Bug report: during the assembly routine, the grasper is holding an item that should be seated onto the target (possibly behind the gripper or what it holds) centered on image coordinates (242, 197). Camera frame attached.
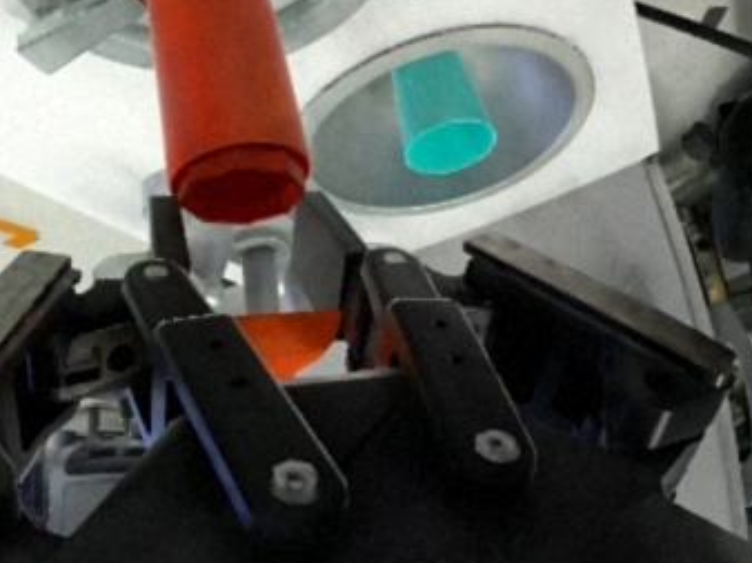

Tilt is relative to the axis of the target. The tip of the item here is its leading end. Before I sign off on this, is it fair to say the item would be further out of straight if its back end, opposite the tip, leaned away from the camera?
Yes
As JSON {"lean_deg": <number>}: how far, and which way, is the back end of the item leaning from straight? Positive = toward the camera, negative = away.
{"lean_deg": -15}
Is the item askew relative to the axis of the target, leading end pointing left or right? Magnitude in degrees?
right, 2°
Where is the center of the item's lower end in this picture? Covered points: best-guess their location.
(258, 315)
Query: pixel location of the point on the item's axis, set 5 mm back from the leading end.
(259, 338)
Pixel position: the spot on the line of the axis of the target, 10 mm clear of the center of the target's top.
(245, 237)
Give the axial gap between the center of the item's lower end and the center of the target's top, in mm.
28.4 mm
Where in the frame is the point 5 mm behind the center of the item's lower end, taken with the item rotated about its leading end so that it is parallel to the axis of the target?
(260, 337)
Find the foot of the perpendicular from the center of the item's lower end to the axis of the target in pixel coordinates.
(250, 315)
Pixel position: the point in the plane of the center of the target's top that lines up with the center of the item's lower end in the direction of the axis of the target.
(249, 198)
